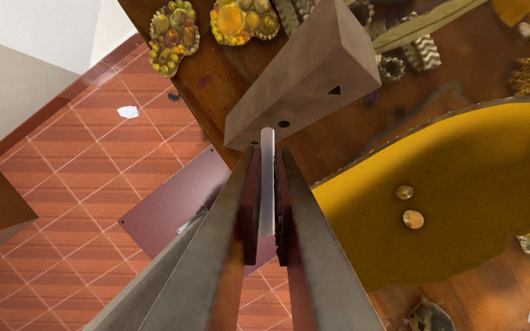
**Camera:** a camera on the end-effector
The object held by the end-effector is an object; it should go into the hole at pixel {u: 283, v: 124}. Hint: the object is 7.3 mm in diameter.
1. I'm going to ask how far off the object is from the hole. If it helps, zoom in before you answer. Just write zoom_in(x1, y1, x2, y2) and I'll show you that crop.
zoom_in(220, 90, 330, 200)
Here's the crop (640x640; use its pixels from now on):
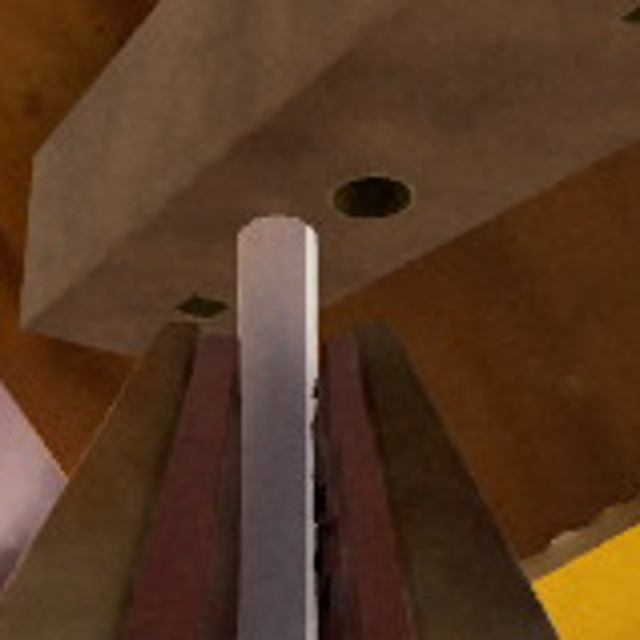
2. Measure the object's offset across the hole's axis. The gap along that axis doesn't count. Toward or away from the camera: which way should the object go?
Away from the camera
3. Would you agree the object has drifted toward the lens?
Yes
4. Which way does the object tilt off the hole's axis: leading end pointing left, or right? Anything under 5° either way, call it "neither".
neither
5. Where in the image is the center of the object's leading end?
[277, 232]
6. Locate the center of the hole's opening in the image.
[371, 198]
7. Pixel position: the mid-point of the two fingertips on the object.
[275, 452]
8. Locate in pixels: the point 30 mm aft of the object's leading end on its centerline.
[274, 548]
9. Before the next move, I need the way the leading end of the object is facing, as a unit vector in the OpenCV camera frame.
[0.01, -0.96, 0.27]
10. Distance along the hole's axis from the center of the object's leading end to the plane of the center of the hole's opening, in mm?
8.4 mm
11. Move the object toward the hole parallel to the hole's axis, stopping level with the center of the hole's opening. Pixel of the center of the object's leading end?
[277, 154]
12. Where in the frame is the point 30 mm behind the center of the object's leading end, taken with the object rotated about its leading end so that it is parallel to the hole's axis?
[276, 548]
